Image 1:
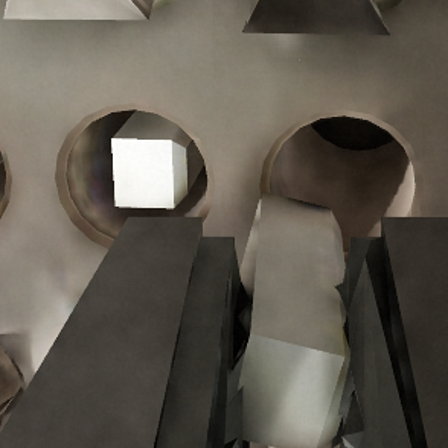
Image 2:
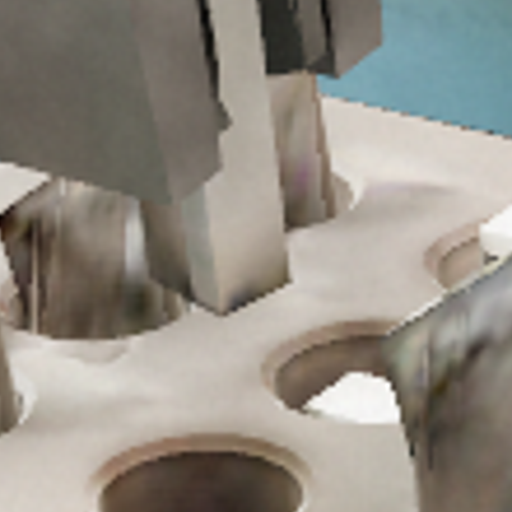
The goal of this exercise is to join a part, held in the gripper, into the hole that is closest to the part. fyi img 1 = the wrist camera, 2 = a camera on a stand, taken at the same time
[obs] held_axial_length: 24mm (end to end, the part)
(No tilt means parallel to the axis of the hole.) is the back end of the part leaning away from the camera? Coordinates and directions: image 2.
no
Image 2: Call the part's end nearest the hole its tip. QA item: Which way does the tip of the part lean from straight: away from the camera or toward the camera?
The tip leans 6° away from the camera.
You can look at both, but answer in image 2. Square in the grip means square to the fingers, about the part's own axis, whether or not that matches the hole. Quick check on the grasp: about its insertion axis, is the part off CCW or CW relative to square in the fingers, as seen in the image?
CW
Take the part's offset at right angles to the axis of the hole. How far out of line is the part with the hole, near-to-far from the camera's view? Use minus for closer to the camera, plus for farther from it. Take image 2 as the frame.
+2.0 mm
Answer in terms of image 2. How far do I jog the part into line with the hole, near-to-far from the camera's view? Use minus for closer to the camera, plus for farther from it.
-2.0 mm
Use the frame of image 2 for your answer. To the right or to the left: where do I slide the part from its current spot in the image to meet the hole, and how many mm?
To the left, 2.0 mm
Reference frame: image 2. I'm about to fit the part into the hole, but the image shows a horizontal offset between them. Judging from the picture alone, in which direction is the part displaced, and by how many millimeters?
Right, 2.0 mm.
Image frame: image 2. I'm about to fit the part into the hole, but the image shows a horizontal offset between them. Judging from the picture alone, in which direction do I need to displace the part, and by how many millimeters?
Left, 2.0 mm.
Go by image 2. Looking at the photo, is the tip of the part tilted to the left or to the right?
To the right.
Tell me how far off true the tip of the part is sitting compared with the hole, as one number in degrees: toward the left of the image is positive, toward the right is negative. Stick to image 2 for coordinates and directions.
-2°
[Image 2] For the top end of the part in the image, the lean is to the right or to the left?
left
